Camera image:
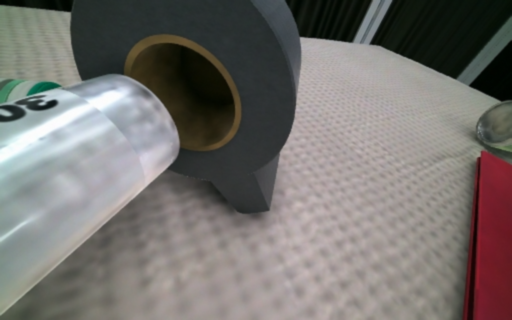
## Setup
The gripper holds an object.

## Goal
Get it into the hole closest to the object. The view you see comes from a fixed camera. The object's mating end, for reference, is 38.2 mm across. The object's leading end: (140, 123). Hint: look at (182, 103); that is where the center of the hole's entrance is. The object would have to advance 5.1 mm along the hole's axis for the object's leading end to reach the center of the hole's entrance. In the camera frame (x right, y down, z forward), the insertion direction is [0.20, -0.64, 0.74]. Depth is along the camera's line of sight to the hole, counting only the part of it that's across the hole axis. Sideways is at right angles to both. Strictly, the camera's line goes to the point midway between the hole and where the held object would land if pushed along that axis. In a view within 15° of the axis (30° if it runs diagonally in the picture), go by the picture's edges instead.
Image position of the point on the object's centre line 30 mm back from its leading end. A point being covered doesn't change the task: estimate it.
(55, 171)

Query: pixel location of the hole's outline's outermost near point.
(219, 71)

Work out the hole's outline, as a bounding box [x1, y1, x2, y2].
[130, 43, 235, 146]

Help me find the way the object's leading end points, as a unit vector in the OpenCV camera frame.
[0.37, -0.56, 0.74]

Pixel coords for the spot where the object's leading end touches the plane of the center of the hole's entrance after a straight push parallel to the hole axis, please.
(148, 117)

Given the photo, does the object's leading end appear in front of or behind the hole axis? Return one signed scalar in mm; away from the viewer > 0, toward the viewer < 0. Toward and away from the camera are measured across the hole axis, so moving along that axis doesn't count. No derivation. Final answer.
+17.6

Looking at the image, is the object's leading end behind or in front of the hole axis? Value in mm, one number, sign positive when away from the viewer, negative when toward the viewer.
+17.6

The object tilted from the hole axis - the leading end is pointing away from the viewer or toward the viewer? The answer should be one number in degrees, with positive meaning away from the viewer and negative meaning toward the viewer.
-6

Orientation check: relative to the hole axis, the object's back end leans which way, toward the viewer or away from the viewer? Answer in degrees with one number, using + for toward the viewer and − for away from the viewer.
-6
